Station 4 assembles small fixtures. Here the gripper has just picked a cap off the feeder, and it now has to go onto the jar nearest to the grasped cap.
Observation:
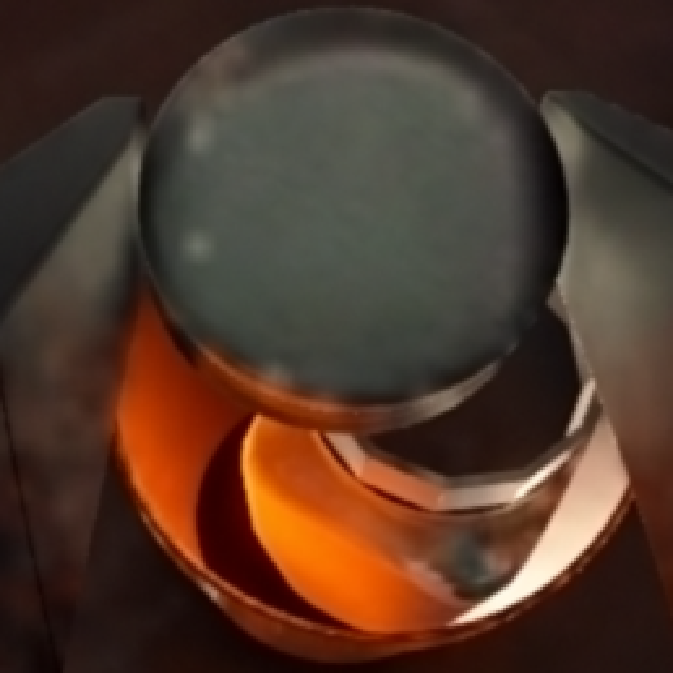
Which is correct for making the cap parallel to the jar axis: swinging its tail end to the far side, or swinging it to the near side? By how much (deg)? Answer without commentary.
8 degrees to the far side
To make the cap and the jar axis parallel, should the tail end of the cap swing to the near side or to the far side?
far side
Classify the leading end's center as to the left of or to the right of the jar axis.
left
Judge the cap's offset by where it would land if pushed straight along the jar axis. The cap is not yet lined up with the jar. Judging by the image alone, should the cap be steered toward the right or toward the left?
Toward the right
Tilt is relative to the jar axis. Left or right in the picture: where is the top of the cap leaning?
Right
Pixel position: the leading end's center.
[345, 237]
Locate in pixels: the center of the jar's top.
[464, 343]
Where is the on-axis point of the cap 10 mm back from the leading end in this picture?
[355, 198]
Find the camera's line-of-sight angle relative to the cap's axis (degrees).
22
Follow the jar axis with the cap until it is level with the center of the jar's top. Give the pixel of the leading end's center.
[334, 305]
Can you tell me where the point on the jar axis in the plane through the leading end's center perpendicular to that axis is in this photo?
[491, 279]
